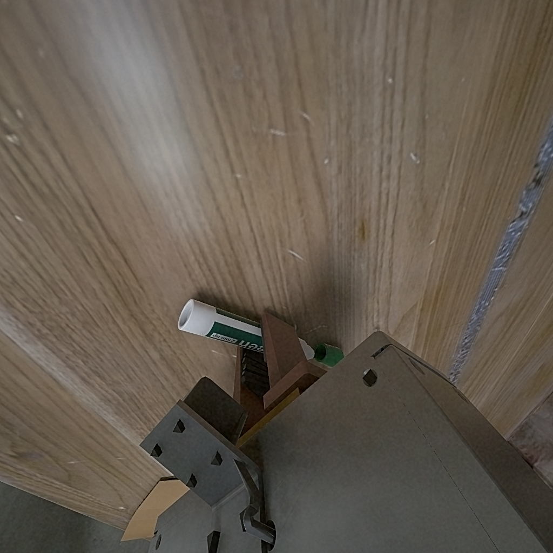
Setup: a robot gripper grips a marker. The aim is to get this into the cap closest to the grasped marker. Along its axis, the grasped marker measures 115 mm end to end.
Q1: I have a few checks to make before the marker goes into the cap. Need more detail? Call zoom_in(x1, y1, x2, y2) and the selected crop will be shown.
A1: zoom_in(270, 310, 370, 410)
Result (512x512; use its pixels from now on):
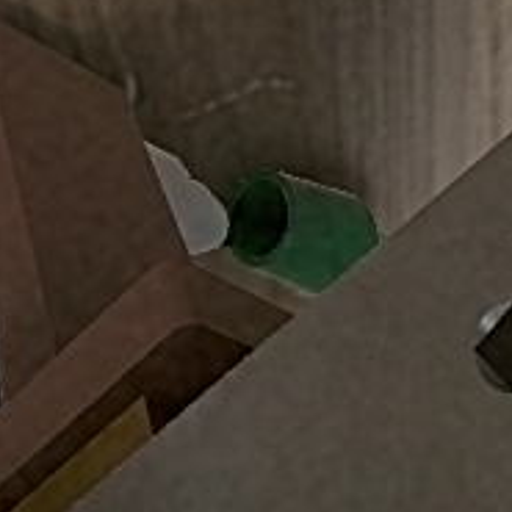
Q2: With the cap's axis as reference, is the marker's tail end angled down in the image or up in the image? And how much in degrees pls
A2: Down, 1.0°
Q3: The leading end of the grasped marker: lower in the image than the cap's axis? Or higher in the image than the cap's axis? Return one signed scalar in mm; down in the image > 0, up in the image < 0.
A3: 3.7
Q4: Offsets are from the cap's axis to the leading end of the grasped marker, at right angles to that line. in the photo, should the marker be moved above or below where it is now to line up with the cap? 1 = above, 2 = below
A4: 1
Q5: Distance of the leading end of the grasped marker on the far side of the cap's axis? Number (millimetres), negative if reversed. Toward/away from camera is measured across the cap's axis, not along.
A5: 1.7
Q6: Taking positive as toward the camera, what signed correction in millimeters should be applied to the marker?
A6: +1.7 mm
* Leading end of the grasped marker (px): (239, 235)
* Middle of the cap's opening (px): (258, 217)
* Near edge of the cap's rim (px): (285, 226)
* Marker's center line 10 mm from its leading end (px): (199, 222)
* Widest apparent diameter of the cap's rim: 78 px
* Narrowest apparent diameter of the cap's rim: 55 px
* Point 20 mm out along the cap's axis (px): (169, 184)
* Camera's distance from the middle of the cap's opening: 20.1 cm
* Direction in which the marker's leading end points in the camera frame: [0.74, 0.40, 0.55]
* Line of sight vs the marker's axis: 40.3°
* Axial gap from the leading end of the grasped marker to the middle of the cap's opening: 1.3 mm
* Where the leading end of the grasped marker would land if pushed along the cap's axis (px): (245, 237)
